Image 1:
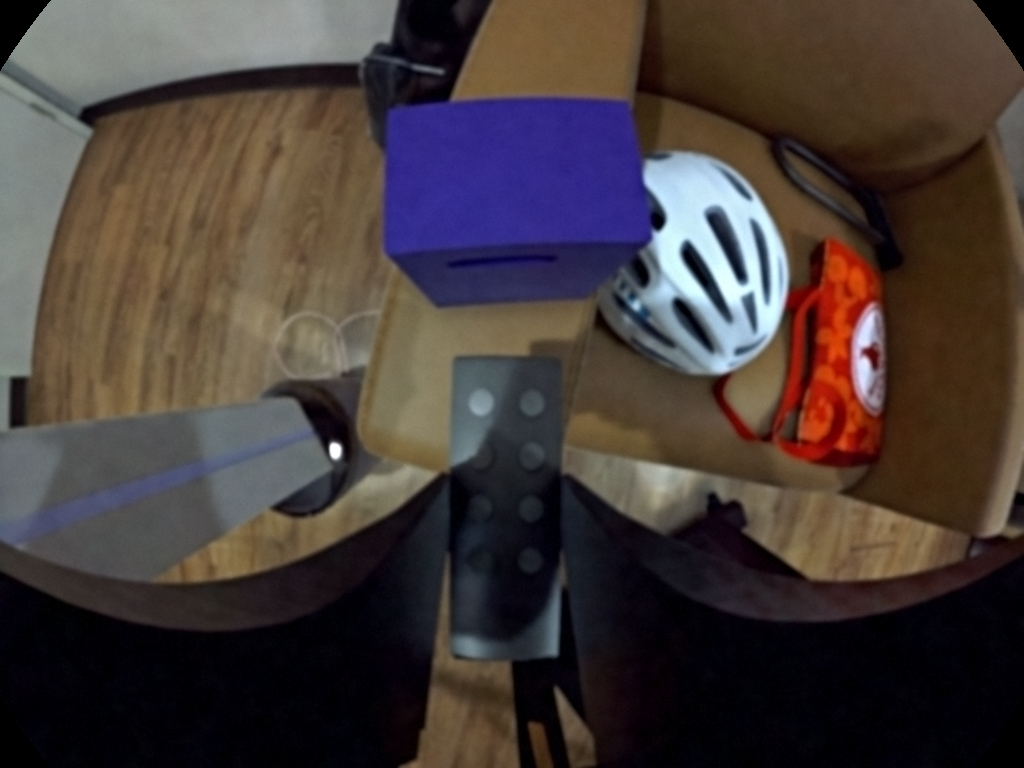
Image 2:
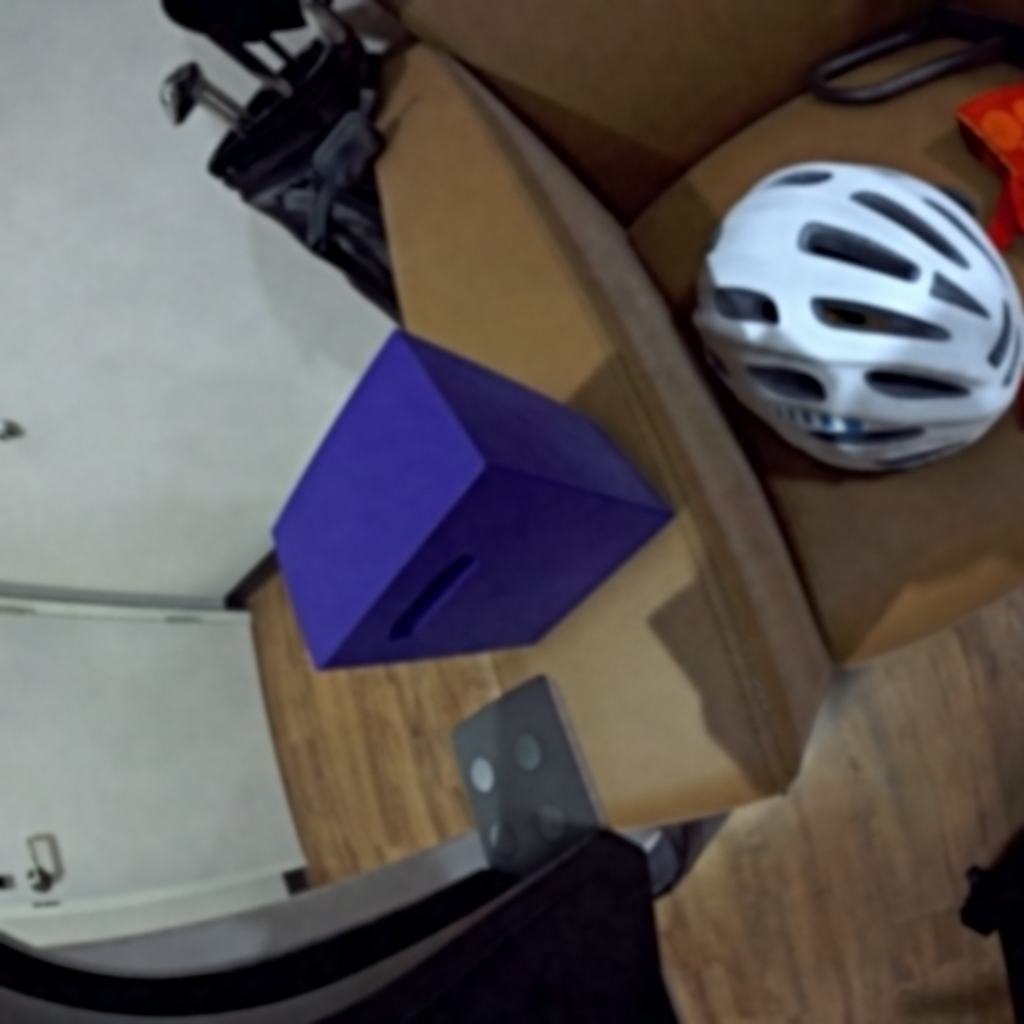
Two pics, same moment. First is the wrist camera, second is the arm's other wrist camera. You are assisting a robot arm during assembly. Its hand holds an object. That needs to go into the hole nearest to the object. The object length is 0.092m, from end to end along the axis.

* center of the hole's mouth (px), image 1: (501, 261)
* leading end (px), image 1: (507, 358)
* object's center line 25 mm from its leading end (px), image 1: (506, 442)
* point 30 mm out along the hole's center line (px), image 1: (508, 362)
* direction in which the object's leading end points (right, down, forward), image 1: [0.01, -0.98, 0.18]
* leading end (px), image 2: (497, 705)
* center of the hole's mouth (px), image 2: (429, 601)
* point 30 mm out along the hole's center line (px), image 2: (488, 713)
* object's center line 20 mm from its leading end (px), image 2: (525, 789)
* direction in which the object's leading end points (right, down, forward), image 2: [-0.29, -0.74, 0.60]
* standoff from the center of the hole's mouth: 28.6 mm
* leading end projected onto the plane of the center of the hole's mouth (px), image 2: (442, 601)
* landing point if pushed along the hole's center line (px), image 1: (501, 264)
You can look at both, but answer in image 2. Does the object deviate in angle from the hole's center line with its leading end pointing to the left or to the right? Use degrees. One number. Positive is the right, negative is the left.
+11
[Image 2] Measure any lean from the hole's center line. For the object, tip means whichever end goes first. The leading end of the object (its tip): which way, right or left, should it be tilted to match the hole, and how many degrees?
Left, 11°
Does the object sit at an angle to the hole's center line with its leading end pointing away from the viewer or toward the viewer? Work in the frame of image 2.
away
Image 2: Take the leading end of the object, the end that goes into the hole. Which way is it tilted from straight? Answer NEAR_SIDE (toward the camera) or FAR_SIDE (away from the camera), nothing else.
FAR_SIDE
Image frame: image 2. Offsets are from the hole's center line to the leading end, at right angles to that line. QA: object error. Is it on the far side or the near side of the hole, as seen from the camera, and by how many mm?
Far side, 3.2 mm
